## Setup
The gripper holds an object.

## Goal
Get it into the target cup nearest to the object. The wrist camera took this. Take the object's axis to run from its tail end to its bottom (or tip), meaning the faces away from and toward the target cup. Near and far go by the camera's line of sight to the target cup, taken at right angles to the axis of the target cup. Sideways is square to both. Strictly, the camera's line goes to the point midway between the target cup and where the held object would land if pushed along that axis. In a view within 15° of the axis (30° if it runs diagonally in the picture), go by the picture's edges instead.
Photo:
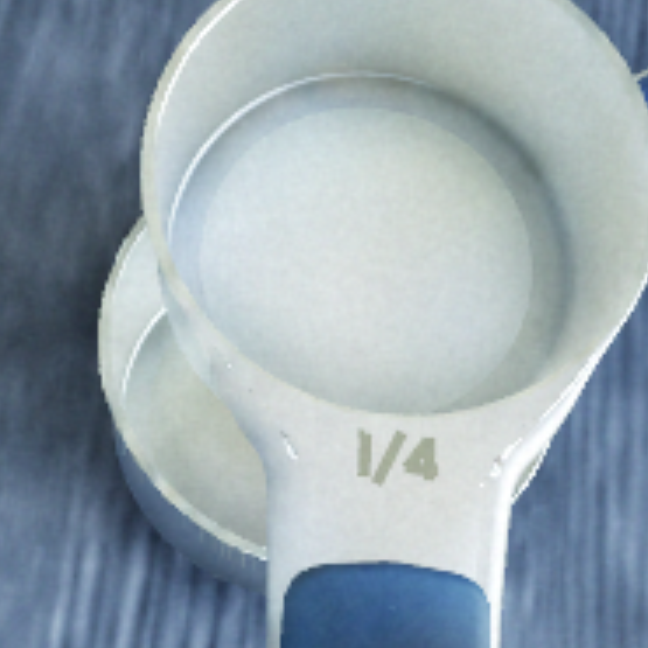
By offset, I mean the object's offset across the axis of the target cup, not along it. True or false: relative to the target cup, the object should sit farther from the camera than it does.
False
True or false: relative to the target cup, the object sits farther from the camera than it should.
True
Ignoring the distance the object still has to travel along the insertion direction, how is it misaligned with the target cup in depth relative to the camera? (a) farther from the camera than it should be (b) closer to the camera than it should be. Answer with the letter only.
a
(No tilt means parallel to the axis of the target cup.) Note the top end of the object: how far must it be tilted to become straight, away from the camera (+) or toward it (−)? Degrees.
5°
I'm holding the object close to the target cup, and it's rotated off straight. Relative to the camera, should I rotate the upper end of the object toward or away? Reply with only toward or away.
away
